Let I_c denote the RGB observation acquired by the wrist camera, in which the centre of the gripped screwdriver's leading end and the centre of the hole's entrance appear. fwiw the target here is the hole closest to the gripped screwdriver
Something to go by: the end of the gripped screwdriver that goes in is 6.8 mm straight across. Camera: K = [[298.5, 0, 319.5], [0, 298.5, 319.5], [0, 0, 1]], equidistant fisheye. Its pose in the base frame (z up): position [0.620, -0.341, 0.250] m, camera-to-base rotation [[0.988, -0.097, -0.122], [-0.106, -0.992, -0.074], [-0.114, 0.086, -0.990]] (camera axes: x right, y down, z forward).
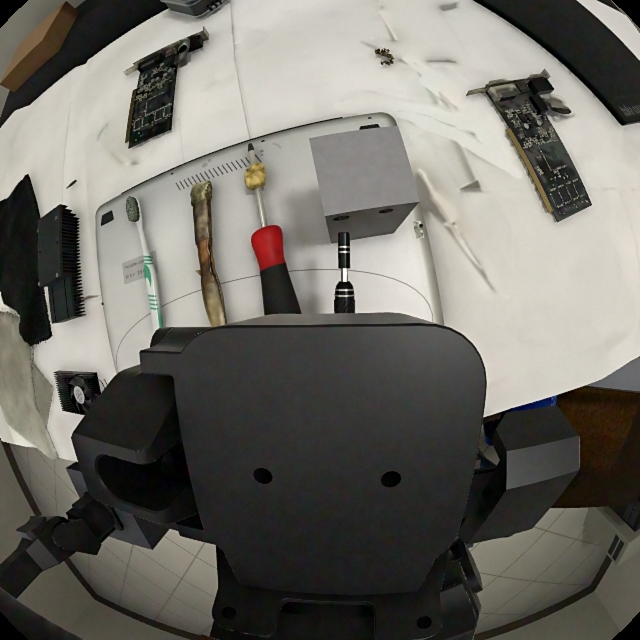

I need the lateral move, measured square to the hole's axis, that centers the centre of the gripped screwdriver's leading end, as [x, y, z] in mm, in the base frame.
[0.2, 0.0, 2.0]
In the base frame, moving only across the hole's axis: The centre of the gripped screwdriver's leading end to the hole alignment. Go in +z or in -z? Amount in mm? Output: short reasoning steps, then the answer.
Move right ≈ 0.2 mm, along [1.00, 0.07, 0.00]
Move away from the camera ≈ -2.0 mm, along [0.00, 0.00, -1.00]
z: 0.2 × 0.0 + -2.0 × -1.0 = 2.0 mm
Answer: 2.0 mm +z
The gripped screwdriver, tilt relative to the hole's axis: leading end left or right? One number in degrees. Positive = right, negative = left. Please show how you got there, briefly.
Leading end at (343, 232)
30 mm back along its center line: (344, 287)
If it were straight, that would be at (354, 287)
The difference has a component of 9.7 px left
At about 1.85 px/mm, that's 9.7 / 1.85 = 5.2 mm
Its tail end leans asin(5.2 / 30) = 10° that way, so its leading end points right
Answer: 10
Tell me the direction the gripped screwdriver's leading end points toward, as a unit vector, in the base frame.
[0.10, 0.99, 0.10]
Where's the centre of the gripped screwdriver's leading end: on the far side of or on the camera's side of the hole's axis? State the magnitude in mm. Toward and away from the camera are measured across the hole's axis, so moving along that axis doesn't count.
2.0 mm to the far side
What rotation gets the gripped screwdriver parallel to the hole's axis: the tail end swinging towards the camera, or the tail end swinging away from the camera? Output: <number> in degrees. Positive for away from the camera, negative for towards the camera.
-6
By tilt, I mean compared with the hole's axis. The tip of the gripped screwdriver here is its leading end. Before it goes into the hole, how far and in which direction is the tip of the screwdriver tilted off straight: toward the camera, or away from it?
6° toward the camera
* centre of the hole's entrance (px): (341, 218)
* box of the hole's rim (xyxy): [333, 215, 348, 220]
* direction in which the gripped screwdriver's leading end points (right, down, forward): [-0.02, -0.98, -0.19]
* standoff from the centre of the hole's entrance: 7.7 mm
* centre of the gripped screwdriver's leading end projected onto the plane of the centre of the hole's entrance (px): (341, 219)
